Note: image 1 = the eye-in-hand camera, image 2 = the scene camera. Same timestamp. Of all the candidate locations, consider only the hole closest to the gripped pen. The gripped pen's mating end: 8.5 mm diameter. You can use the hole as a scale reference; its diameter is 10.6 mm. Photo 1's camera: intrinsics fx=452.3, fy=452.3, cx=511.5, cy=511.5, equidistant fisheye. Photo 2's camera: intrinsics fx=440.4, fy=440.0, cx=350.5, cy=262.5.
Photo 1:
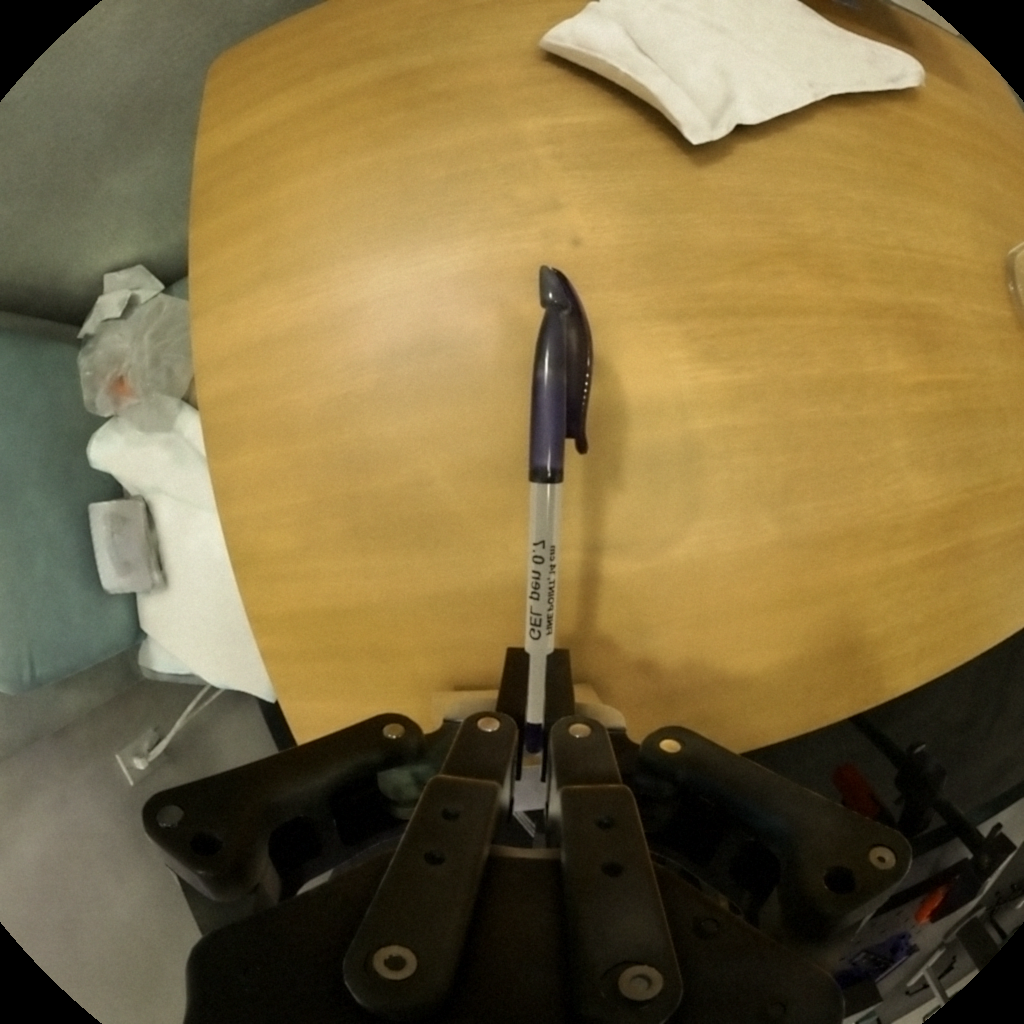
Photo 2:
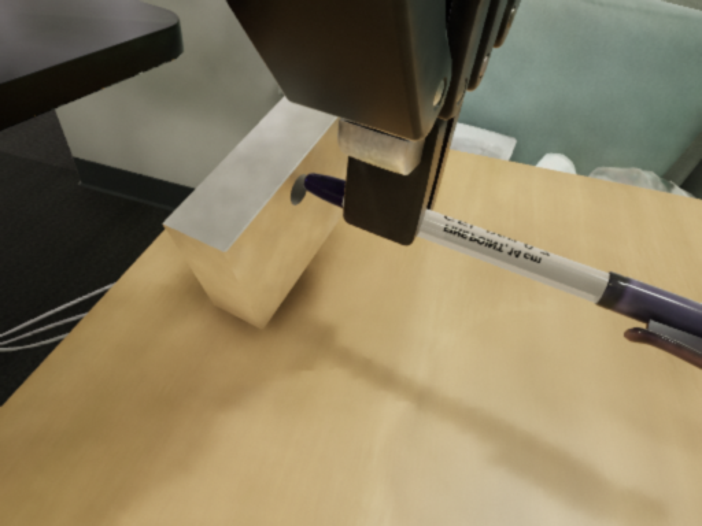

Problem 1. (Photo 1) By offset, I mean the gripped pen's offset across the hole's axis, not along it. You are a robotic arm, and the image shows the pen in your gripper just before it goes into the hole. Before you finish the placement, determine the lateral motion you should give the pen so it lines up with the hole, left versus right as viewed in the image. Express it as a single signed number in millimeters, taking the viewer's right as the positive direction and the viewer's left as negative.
-1.8 mm

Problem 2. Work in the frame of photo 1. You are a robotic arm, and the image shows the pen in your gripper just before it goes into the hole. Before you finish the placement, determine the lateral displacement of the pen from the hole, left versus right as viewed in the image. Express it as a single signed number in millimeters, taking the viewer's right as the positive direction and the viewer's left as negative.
+1.8 mm

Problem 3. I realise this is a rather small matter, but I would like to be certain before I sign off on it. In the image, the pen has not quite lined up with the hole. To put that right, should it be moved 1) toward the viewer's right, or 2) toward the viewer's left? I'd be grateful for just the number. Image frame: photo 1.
2

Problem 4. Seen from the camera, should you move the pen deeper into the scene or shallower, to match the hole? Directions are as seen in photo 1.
Deeper

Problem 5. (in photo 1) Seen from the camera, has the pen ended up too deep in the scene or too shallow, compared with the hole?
Too shallow

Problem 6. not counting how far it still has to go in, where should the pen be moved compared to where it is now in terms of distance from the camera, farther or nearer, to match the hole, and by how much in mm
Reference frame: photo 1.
farther, 6.0 mm
